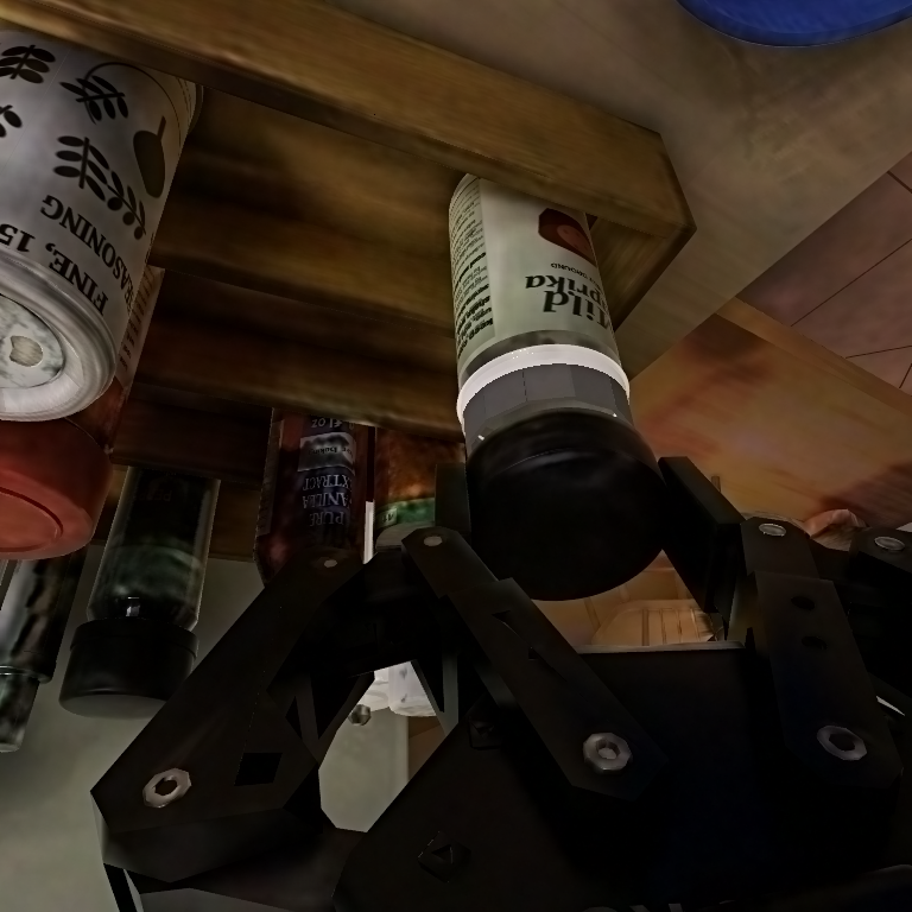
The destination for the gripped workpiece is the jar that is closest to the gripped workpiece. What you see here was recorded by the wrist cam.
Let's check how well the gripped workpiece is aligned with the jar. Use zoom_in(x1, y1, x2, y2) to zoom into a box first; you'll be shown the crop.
zoom_in(450, 270, 810, 630)
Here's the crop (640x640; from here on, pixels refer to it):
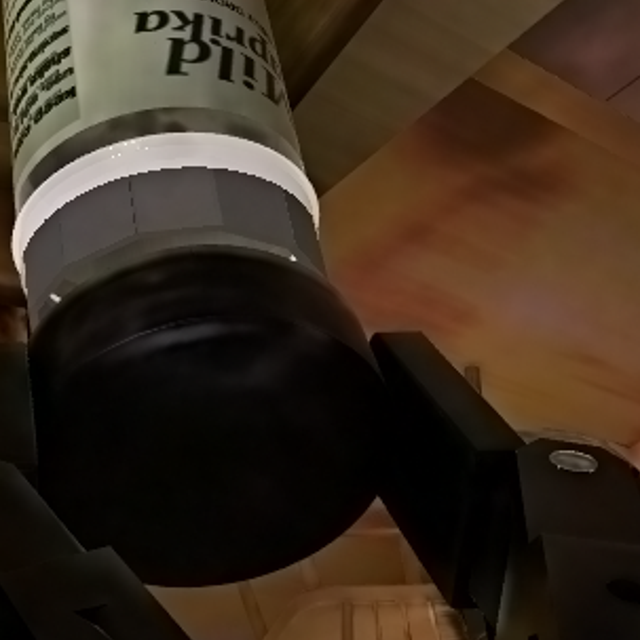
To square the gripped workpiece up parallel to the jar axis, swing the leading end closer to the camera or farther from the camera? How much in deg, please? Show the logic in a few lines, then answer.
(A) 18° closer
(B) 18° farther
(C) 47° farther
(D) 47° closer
If it were straight, the gripped workpiece would be seen about 60° from end-on
It's seen about 42° from end-on
Its rear end leans 60 - 42 = 18° closer to the camera, so its leading end points farther from the camera
So: A
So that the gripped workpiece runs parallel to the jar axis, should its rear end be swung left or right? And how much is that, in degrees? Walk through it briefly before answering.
Leading end at (190, 390)
10 mm back along its center line: (201, 437)
If it were straight, that would be at (199, 451)
The difference has a component of 3.8 px right
At about 7.25 px/mm, that's 3.8 / 7.25 = 0.5 mm
Its rear end leans asin(0.5 / 10) = 3° that way, so its leading end points left
So: left, 3°
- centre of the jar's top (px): (176, 319)
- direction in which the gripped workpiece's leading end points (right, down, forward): [-0.04, -0.61, 0.79]
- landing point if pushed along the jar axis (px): (179, 318)
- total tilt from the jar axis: 18°
